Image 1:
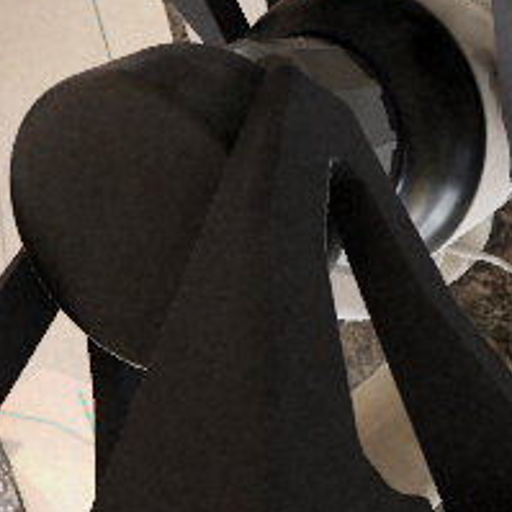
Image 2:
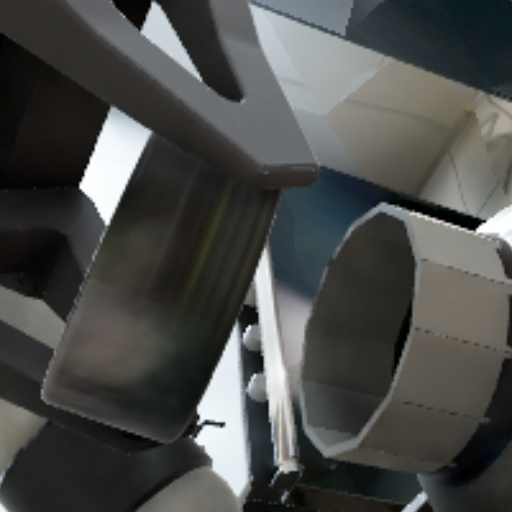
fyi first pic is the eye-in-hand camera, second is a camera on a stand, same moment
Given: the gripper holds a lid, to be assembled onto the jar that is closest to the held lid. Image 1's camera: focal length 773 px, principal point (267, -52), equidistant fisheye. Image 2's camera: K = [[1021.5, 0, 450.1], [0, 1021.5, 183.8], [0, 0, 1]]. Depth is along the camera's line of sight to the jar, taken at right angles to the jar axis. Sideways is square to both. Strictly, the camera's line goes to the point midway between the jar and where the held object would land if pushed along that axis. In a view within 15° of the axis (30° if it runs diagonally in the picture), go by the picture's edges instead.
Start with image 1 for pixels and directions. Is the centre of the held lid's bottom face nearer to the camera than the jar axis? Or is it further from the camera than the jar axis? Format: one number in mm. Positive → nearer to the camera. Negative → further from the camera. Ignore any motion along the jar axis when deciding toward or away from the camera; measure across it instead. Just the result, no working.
4
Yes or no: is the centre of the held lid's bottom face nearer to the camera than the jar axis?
yes
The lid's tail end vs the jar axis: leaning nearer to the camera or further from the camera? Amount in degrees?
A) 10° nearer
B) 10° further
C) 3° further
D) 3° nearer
D
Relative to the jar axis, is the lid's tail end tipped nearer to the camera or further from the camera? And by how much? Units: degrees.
3° nearer
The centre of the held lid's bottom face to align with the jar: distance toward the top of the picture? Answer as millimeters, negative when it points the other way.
4
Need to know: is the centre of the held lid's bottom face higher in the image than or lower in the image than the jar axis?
lower
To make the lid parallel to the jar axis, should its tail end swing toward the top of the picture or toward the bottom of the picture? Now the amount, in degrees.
13° up
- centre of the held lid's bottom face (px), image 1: (208, 185)
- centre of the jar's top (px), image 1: (250, 153)
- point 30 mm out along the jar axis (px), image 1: (135, 177)
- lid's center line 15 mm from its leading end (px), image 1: (154, 223)
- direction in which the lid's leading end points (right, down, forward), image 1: [0.44, -0.10, 0.89]
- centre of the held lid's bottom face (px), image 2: (230, 299)
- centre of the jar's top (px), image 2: (352, 326)
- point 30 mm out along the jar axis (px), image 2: (169, 281)
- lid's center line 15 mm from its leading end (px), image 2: (136, 265)
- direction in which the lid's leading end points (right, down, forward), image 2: [0.89, 0.38, 0.24]
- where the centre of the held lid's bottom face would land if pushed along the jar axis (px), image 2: (339, 326)
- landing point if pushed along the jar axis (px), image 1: (274, 168)
